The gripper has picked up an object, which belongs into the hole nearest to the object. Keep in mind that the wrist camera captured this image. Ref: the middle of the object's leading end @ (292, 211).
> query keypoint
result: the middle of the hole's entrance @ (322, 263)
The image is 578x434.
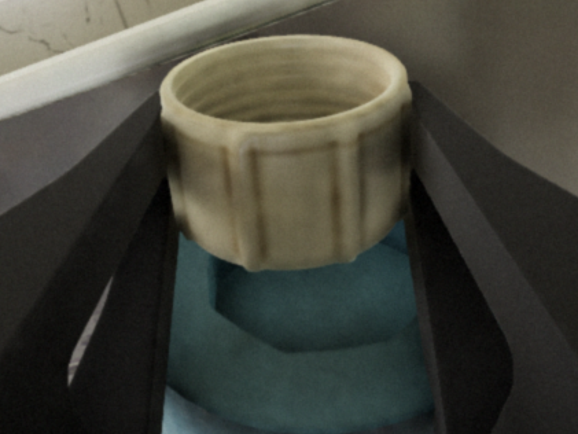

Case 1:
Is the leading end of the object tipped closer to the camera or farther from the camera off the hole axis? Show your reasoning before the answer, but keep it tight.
If it were straight, the object would be seen about 50° from end-on
It's seen about 57° from end-on
Its tail end leans 57 - 50 = 7° farther from the camera, so its leading end points closer to the camera
=> Closer
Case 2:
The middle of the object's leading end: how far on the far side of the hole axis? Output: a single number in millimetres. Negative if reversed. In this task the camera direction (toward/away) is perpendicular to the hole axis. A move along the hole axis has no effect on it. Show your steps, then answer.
Leading end at (292, 211), hole at (322, 263)
Gap along the axis ≈ 13.3 mm
Pushed straight in, it lands at (296, 267)
Its miss has a component of 2.9 px closer to the camera
Scale that way ≈ 3.81 px/mm
Offset = 2.9 / 3.81 = 0.8 mm
=> -0.8
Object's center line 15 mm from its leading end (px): (286, 132)
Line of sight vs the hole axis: 46 degrees
